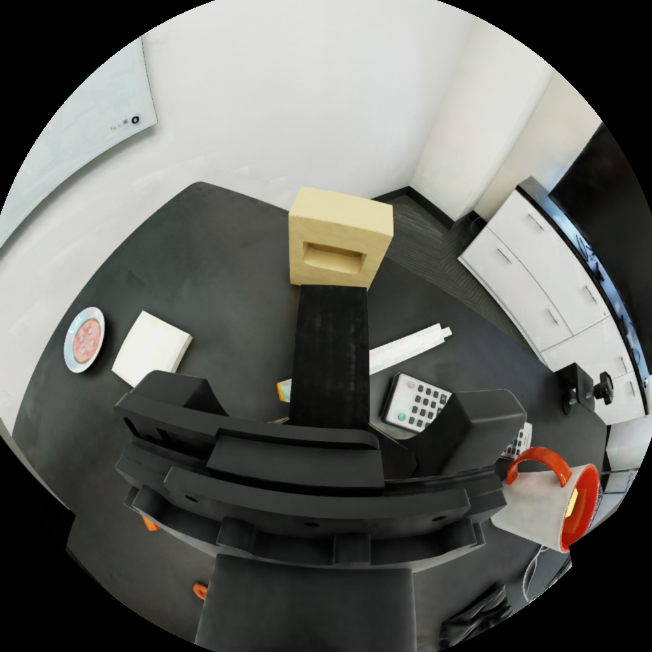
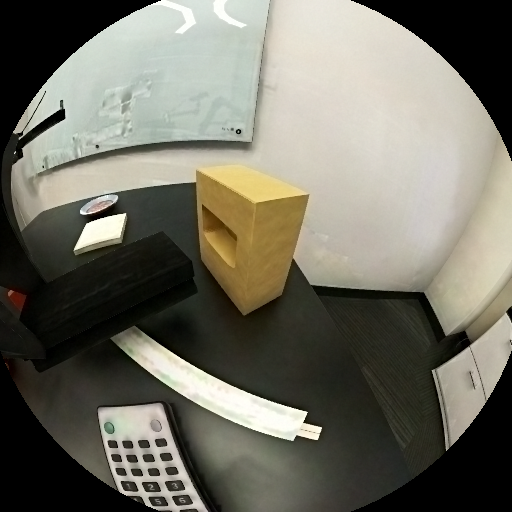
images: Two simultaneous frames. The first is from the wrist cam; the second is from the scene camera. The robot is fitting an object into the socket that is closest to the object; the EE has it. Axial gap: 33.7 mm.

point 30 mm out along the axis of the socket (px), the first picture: [327, 285]
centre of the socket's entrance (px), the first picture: [332, 258]
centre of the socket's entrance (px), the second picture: [216, 235]
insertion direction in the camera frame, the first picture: [0.16, -0.89, 0.42]
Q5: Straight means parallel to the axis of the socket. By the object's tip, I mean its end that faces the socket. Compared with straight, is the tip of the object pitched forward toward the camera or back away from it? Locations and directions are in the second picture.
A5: The tip is pitched back away from the camera.
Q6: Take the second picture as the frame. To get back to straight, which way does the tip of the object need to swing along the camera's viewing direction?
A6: Toward the camera
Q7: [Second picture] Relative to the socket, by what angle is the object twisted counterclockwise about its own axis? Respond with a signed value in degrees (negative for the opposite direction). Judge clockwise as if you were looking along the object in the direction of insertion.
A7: 6.8
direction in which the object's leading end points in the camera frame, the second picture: [0.72, -0.36, 0.59]
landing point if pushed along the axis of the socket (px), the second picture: [220, 246]
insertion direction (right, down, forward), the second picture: [0.80, -0.31, 0.52]
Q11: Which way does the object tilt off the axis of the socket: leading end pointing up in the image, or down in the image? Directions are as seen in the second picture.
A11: up
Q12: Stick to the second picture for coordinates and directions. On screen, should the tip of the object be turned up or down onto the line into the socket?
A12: down
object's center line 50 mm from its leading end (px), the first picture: [331, 350]
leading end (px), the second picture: [179, 260]
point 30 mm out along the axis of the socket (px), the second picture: [180, 246]
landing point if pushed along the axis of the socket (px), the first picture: [338, 264]
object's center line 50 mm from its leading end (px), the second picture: [114, 289]
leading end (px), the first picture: [333, 294]
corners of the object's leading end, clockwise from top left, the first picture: [300, 283], [366, 286], [362, 304], [304, 302]
